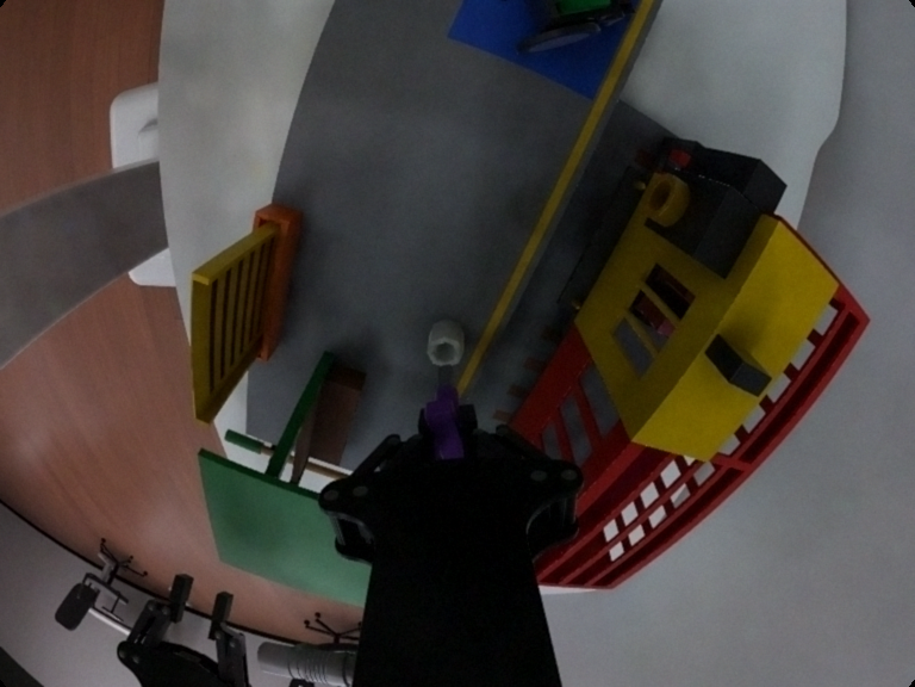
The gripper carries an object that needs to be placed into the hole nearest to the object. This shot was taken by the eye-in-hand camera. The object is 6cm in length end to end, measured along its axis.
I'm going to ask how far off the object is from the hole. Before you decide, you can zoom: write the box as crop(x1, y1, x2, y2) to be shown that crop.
crop(400, 300, 520, 420)
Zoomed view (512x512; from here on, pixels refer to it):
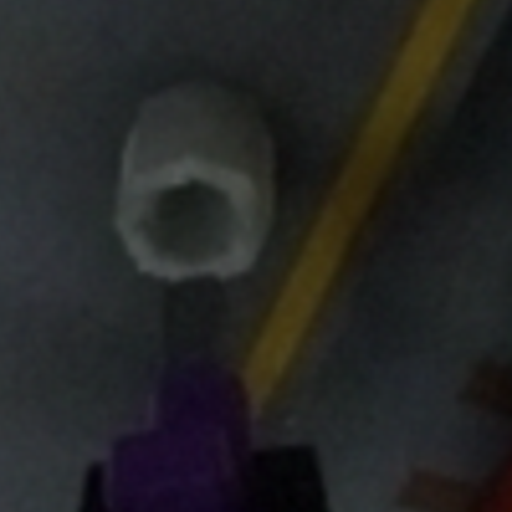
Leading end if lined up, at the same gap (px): [185, 334]
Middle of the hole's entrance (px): [193, 223]
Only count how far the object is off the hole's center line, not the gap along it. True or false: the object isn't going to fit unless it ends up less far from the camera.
False
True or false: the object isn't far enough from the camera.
True
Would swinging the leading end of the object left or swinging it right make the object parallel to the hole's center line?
Right
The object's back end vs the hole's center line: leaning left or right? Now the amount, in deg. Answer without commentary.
Right, 3°
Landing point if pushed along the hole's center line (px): [203, 183]
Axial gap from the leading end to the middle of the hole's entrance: 28.1 mm
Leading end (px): [196, 292]
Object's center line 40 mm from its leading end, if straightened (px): [183, 491]
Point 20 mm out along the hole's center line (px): [188, 300]
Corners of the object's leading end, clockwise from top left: [164, 278], [214, 266], [227, 306], [178, 318]
